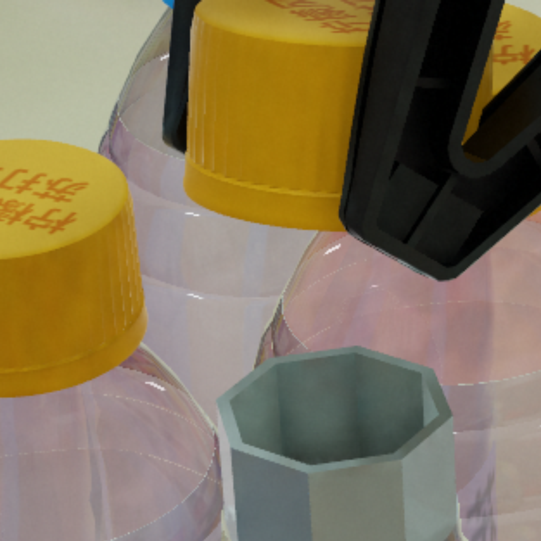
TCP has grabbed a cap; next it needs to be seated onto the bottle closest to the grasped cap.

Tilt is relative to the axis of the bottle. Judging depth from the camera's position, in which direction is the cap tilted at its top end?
Away from the camera's position
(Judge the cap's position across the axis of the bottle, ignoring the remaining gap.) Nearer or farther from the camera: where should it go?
farther
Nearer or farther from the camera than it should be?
nearer
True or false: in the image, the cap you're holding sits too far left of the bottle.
False
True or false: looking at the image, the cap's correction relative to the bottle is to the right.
False
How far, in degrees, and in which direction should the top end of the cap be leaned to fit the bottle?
5° to the left
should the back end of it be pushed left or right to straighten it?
left
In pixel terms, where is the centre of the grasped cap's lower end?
(337, 190)
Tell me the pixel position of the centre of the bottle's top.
(333, 407)
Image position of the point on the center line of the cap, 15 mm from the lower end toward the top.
(341, 45)
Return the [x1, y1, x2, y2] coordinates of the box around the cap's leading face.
[183, 151, 491, 231]
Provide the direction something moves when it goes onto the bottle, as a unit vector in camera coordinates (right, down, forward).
[0.06, 0.83, 0.55]
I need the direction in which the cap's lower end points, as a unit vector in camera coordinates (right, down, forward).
[-0.03, 0.94, 0.34]
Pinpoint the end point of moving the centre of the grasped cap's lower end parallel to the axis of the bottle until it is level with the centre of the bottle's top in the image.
(350, 423)
